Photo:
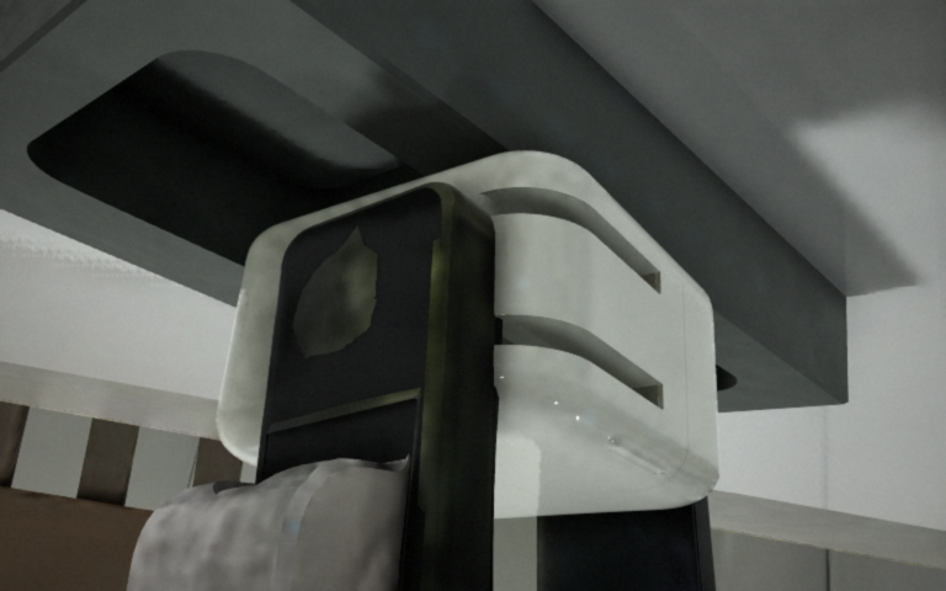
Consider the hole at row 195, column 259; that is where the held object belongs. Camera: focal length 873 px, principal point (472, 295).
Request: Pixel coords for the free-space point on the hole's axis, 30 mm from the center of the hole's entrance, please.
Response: (199, 425)

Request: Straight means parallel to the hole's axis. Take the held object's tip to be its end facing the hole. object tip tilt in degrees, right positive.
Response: -4

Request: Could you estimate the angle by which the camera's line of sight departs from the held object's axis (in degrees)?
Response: 64°

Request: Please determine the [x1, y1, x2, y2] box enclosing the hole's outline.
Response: [6, 29, 513, 290]

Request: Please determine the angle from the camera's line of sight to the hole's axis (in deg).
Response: 65°

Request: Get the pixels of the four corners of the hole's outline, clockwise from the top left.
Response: (6, 157), (199, 29), (513, 233), (294, 290)

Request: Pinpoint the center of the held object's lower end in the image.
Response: (488, 258)

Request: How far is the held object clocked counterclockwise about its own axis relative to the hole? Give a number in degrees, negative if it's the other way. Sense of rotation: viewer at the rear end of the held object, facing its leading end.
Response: -7

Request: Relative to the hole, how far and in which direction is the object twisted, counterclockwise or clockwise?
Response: It's twisted 7° clockwise.

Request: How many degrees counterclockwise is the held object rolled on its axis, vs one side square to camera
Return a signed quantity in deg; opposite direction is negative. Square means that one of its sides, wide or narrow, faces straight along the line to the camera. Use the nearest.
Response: 35

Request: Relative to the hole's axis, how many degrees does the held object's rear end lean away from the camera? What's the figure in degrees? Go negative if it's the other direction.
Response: -3

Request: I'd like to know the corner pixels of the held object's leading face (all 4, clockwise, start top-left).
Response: (245, 223), (551, 123), (713, 290), (450, 339)

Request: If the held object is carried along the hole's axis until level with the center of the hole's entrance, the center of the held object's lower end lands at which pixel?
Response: (492, 226)

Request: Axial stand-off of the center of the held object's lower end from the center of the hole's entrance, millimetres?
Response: 4.4 mm

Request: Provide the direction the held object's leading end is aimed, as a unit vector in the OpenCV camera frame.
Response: [0.07, -0.91, 0.40]
